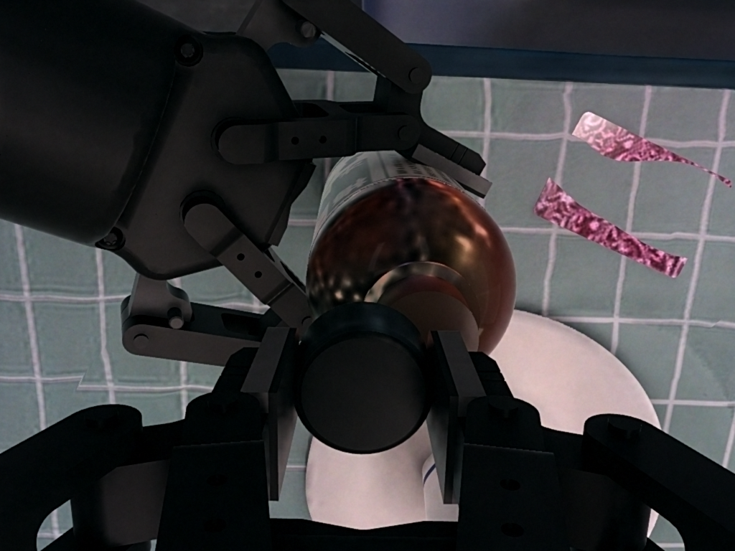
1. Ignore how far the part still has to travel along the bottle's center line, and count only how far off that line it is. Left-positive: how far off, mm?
16 mm

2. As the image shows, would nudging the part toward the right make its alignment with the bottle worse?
No

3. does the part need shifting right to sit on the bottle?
yes

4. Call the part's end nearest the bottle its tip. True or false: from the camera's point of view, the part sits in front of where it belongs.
False

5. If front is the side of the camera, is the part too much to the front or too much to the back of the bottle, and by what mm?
Too much to the back, 1 mm.
